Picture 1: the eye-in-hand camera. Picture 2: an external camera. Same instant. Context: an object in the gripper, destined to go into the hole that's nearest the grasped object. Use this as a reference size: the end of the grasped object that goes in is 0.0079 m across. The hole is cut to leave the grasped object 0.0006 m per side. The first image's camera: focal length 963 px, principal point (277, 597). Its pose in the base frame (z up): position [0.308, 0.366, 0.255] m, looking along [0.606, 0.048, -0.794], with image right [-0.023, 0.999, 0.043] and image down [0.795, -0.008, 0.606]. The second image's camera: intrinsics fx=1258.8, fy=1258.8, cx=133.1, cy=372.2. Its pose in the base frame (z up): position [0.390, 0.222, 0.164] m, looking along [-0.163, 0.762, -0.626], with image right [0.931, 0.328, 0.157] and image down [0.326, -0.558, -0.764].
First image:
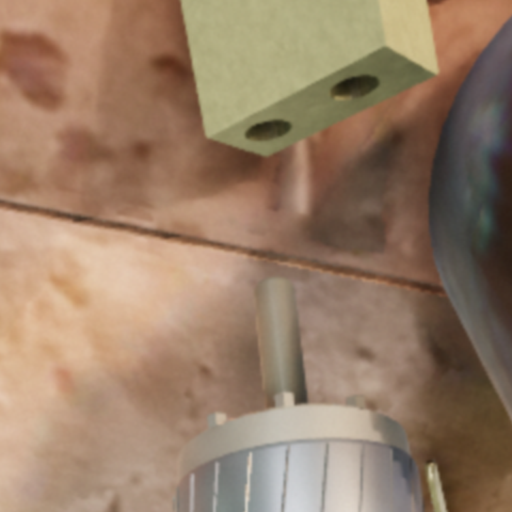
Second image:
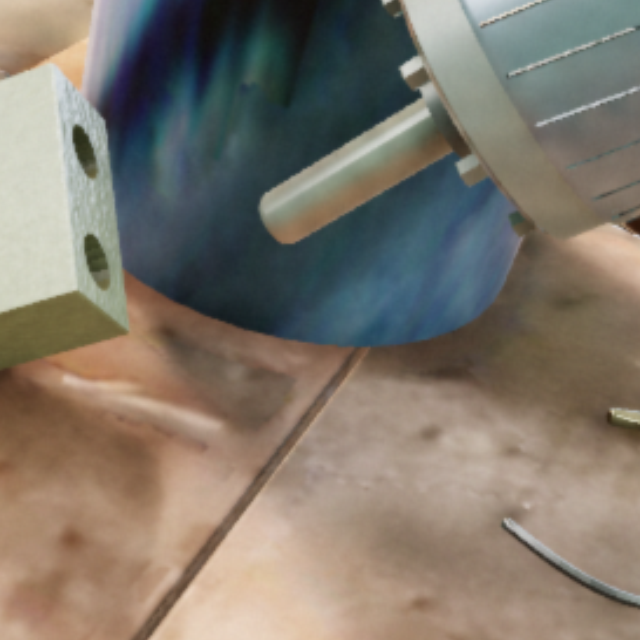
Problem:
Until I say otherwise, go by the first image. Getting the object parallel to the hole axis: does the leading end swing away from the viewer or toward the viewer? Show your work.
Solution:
If it were straight, the object would be seen about 77° from end-on
It's seen about 60° from end-on
Its tail end leans 77 - 60 = 17° toward the viewer, so its leading end points away from the viewer
Final answer: Toward
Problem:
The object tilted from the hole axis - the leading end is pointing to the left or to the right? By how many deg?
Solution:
Right, 3 deg
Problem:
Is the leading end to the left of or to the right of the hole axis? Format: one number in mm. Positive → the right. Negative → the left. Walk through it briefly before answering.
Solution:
Leading end at (273, 286), hole at (268, 130)
Gap along the axis ≈ 28.4 mm
Pushed straight in, it lands at (246, 135)
Its miss has a component of 22.3 px to the left
Scale that way ≈ 5.3 px/mm
Offset = 22.3 / 5.3 = 4.2 mm
Final answer: -4.2
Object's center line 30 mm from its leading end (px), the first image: (289, 432)
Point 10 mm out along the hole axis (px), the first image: (277, 184)
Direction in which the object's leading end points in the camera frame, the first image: [-0.10, -0.97, 0.21]
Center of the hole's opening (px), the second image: (97, 262)
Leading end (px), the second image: (273, 222)
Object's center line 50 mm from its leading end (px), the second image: (608, 22)
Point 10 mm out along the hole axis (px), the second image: (157, 243)
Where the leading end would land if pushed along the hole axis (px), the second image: (92, 276)
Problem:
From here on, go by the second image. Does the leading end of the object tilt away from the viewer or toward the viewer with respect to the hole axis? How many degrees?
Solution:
Away, 11 deg
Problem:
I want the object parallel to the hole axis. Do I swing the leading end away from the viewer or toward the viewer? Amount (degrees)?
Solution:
Toward, 11 deg
